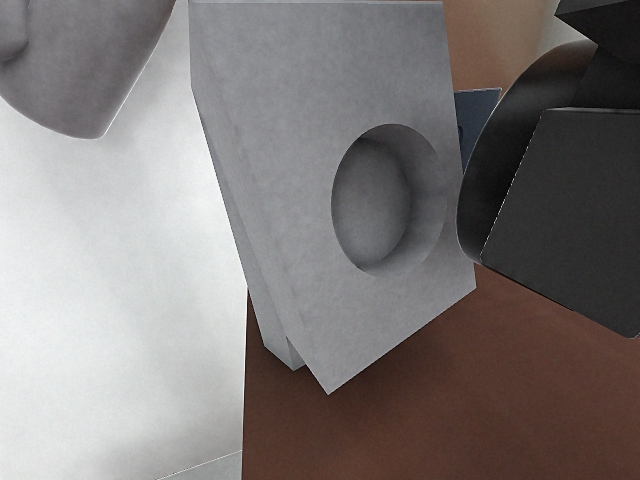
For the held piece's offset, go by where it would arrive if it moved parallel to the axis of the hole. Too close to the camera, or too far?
Too far.
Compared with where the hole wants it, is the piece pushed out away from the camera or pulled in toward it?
Pushed out
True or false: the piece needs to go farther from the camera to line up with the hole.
False
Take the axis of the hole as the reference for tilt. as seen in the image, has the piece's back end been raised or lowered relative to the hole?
it's been lowered.
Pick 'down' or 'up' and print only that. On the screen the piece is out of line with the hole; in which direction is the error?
up
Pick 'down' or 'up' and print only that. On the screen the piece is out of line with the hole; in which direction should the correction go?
down
